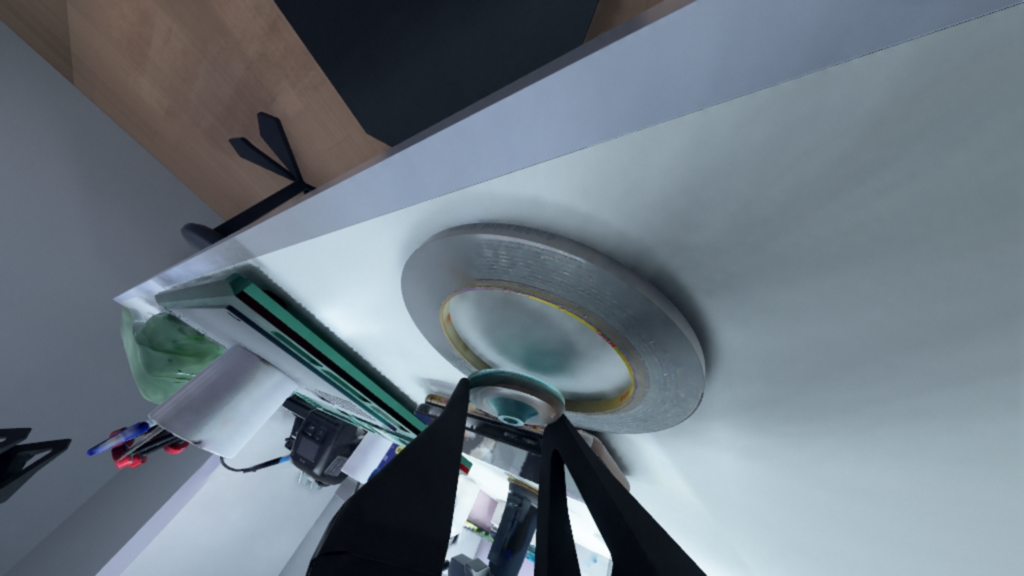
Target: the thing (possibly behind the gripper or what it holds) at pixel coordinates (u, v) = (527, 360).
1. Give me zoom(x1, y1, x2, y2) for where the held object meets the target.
zoom(350, 170, 750, 570)
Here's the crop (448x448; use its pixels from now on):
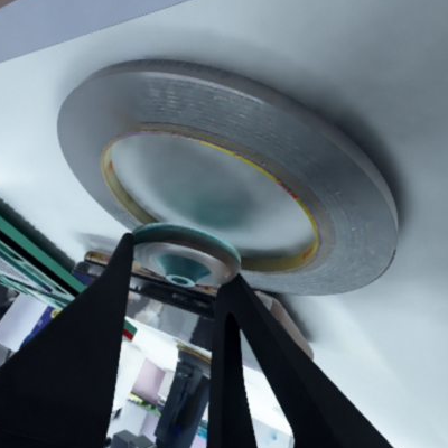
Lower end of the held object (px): [185, 244]
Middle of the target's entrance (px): [199, 212]
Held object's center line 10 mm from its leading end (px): [179, 270]
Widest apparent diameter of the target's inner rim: 230 px
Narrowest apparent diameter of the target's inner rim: 106 px
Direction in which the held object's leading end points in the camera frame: [0.23, -0.75, 0.62]
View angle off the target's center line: 64°
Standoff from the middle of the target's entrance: 6 mm
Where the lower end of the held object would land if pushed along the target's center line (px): [191, 231]
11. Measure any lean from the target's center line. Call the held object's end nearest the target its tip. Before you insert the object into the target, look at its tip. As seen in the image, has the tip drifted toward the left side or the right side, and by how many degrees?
The left side, 11 degrees
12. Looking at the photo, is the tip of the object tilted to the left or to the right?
To the left.
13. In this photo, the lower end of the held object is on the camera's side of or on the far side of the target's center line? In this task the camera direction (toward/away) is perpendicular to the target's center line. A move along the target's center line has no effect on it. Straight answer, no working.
Far side
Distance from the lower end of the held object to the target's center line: 18 mm
